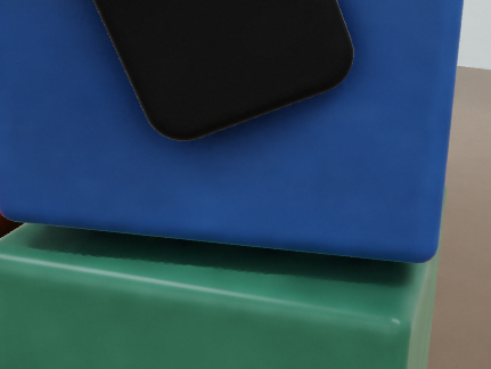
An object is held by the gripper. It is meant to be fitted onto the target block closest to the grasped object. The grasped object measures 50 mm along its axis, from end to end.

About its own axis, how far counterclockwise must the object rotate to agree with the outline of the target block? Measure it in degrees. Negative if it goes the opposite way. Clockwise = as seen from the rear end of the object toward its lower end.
-5

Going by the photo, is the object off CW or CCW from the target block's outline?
It's off 5° CCW.

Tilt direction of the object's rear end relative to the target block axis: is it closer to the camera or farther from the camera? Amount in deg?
0°

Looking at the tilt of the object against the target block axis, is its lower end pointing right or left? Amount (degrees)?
0°

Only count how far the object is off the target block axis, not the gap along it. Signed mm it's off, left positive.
-0.8 mm

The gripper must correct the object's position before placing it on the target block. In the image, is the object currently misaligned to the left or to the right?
To the right

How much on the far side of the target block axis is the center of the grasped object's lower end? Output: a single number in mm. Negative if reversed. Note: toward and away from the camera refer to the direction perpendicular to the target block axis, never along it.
3.9

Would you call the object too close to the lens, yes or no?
No

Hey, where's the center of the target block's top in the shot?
[250, 205]

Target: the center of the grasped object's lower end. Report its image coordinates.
[257, 176]

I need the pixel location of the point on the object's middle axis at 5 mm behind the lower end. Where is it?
[259, 142]

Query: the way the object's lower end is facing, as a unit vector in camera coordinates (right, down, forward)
[-0.07, 0.96, 0.26]

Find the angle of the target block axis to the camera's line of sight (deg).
69°

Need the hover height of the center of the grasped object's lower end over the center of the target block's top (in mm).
2.8 mm

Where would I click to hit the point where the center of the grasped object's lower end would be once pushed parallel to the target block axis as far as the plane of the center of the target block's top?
[257, 195]
